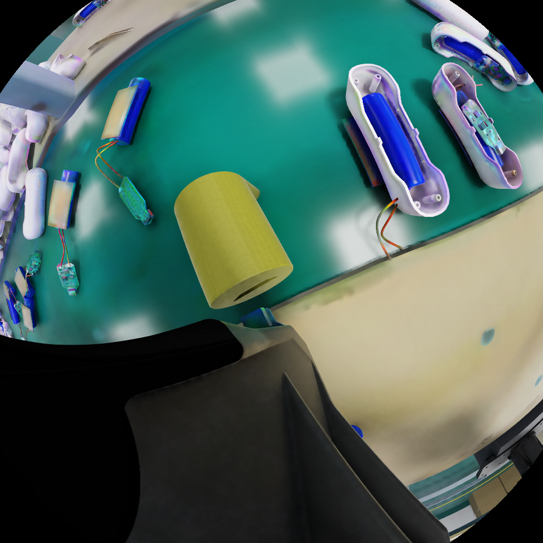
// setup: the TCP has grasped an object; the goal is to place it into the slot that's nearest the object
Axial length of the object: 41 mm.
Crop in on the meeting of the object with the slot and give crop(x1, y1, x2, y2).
crop(150, 210, 300, 360)
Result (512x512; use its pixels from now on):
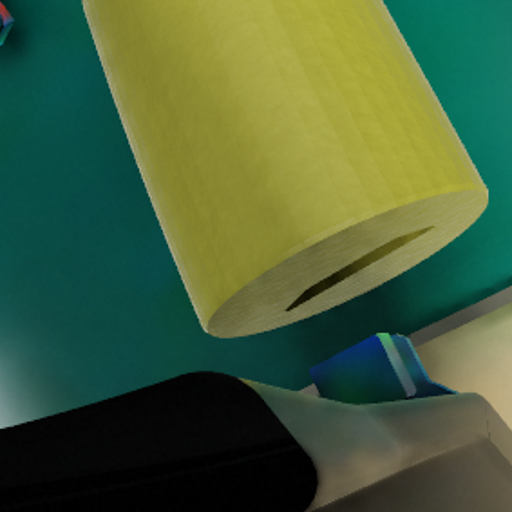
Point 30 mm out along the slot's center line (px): [465, 499]
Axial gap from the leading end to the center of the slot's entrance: 9.3 mm
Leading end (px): [349, 350]
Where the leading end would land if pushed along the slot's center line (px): [312, 273]
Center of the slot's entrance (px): [350, 269]
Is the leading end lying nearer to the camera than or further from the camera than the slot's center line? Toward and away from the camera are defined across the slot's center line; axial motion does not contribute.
Nearer
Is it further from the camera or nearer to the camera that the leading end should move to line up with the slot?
Further
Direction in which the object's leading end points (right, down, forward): [-0.44, -0.87, 0.22]
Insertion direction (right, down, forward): [-0.44, -0.86, 0.24]
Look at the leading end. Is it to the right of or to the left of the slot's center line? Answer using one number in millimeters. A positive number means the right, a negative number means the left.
-4.1
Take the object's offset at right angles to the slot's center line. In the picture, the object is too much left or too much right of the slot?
Too much left
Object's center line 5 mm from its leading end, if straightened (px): [369, 391]
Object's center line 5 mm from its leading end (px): [369, 392]
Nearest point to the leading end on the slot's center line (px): [384, 340]
